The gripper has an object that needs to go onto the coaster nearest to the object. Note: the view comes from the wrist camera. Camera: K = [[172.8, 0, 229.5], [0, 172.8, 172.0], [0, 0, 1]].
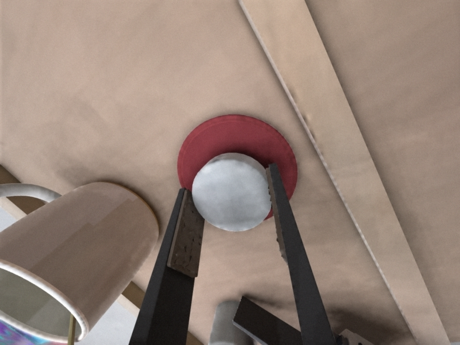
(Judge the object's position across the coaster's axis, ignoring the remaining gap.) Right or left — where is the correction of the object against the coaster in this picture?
Left

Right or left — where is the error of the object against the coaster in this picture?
Right

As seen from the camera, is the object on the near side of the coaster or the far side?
far

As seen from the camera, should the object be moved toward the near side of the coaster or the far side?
near
